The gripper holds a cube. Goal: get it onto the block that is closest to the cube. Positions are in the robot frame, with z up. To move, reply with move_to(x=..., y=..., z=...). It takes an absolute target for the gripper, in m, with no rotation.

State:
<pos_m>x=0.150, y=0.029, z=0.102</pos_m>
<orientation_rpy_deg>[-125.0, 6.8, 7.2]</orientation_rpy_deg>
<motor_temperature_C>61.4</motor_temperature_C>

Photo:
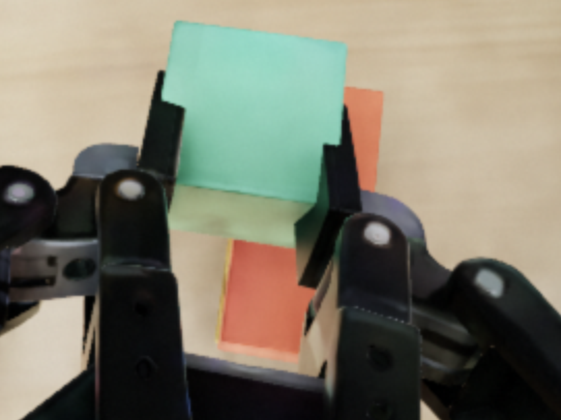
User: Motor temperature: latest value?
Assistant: 61.4 C
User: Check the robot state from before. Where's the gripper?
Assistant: x=0.150, y=0.029, z=0.102
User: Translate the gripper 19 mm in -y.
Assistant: move_to(x=0.150, y=0.010, z=0.102)
